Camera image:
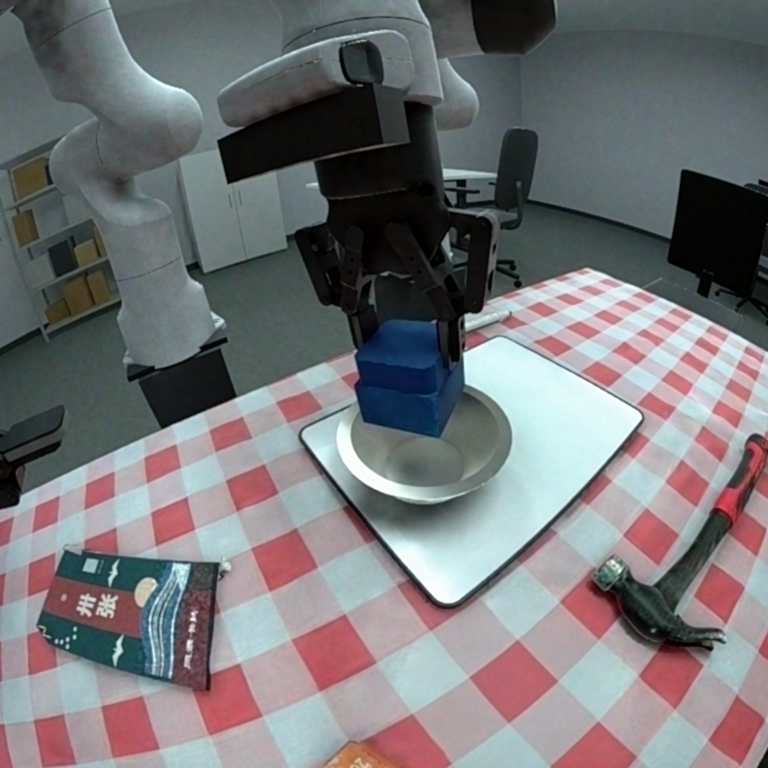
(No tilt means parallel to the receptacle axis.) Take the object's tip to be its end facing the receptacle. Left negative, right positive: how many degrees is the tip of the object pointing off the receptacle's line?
5.7°
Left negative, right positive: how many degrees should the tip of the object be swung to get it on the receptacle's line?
-5.7°
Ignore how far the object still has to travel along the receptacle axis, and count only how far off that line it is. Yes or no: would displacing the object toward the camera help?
Yes
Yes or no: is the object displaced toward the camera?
No
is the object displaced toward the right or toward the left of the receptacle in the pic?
toward the left
